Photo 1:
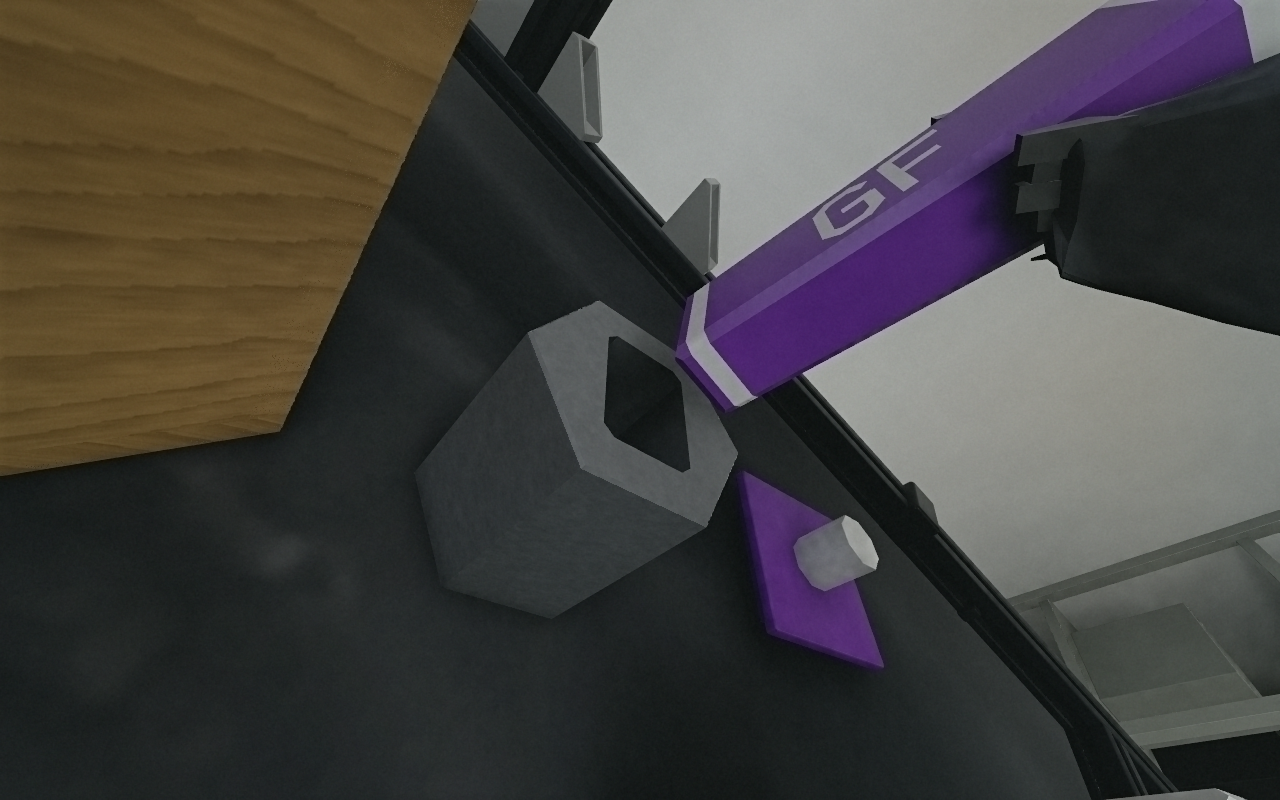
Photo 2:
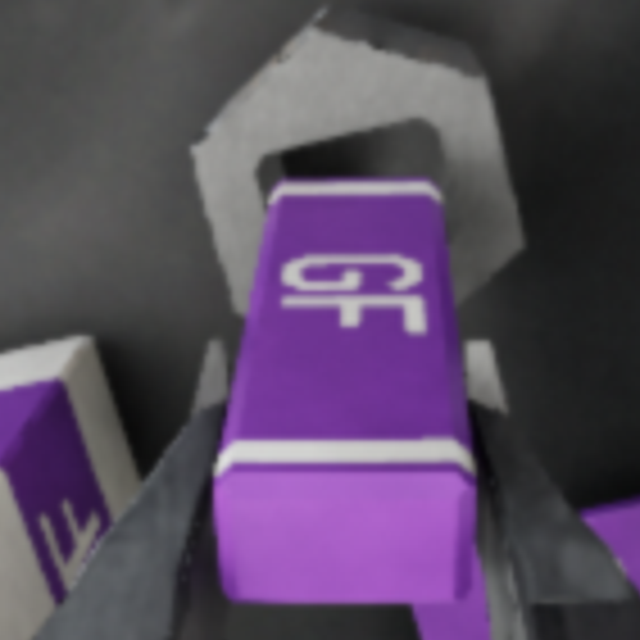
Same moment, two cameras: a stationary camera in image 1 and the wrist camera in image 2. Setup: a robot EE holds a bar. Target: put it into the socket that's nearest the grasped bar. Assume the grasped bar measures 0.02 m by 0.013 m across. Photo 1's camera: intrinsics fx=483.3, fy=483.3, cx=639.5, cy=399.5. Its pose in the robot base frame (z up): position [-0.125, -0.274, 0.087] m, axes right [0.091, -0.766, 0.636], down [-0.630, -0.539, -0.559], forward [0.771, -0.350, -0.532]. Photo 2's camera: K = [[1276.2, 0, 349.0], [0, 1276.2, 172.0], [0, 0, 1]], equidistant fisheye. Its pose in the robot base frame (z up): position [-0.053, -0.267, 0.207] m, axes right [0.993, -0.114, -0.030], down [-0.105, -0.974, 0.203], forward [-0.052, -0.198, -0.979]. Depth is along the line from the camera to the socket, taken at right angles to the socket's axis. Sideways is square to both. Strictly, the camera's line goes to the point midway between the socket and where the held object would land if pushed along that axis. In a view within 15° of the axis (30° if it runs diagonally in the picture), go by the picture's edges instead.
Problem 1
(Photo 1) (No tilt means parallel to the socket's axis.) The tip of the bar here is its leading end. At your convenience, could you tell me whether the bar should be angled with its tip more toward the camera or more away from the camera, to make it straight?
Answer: Away
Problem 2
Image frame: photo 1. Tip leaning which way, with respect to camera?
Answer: Toward the camera.
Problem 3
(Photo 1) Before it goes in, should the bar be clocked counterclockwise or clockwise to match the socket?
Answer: counterclockwise
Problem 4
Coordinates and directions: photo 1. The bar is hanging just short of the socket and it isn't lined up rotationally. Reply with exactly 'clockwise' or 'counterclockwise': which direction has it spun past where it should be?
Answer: clockwise
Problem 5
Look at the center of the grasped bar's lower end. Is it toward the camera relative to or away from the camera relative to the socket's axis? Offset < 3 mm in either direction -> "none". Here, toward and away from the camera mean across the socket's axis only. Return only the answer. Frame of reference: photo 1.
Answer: none
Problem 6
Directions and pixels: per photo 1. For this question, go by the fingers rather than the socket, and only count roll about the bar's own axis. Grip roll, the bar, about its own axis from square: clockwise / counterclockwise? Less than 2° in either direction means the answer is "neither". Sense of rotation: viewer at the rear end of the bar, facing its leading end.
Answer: neither
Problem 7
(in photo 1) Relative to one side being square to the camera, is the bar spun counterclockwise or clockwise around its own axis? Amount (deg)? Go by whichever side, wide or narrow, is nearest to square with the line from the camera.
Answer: 23° counterclockwise
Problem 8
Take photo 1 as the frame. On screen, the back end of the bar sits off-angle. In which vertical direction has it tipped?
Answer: Down
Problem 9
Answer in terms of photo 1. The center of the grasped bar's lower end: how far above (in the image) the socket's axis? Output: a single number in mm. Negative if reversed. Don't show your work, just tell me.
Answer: -0.2
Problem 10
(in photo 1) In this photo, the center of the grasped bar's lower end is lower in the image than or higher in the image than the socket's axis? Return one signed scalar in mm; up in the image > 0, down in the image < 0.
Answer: -0.2
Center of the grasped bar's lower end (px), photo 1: [700, 355]
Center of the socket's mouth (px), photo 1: [647, 399]
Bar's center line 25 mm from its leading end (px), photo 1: [852, 260]
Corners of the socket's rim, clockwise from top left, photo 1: [609, 330], [680, 376], [691, 477], [603, 431]
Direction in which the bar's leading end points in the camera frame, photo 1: [-0.75, 0.46, 0.47]
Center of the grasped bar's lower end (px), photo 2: [356, 224]
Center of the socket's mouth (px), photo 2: [358, 199]
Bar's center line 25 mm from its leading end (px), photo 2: [353, 319]
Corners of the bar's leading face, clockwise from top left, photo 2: [272, 175], [439, 173], [438, 272], [276, 273]
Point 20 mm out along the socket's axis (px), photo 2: [354, 238]
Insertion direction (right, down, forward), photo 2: [0.03, -0.20, 0.98]
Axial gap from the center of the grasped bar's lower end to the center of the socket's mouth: 12.5 mm
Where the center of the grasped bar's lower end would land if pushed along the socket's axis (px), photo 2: [359, 201]
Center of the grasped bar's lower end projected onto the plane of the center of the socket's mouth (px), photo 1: [649, 400]
